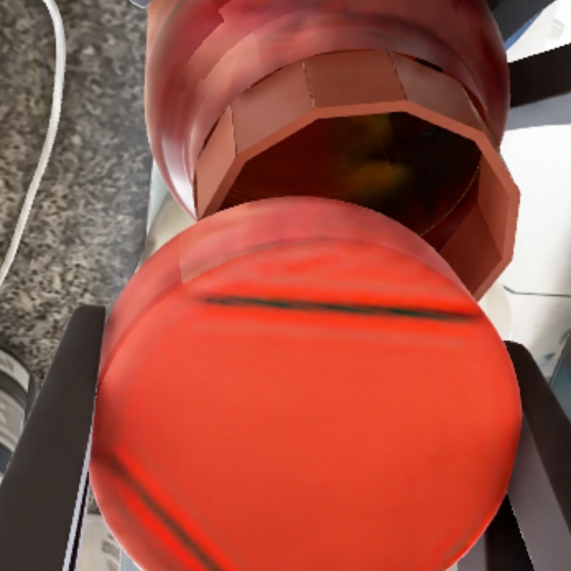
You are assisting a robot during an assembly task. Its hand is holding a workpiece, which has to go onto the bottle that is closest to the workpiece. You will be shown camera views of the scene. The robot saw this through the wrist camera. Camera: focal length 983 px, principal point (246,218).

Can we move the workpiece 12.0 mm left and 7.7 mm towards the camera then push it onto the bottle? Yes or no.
No. That move goes the wrong way. Tilt the workpiece's back end 4° left and 17° away from the camera, pivoting on its leading end. Shift the workpiece 12.0 mm right and 7.7 mm towards the camera. Then slide it straight on.
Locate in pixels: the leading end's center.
(289,378)
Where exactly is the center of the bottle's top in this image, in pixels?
(360,242)
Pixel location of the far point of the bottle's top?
(379,354)
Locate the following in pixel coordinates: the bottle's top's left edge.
(203,274)
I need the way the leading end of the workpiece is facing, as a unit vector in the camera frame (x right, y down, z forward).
[-0.08, -0.32, 0.94]
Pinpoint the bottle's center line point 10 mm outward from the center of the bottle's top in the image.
(374,294)
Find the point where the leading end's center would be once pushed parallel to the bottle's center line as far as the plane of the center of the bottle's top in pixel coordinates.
(278,305)
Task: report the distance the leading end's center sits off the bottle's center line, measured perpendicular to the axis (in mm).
14.3 mm
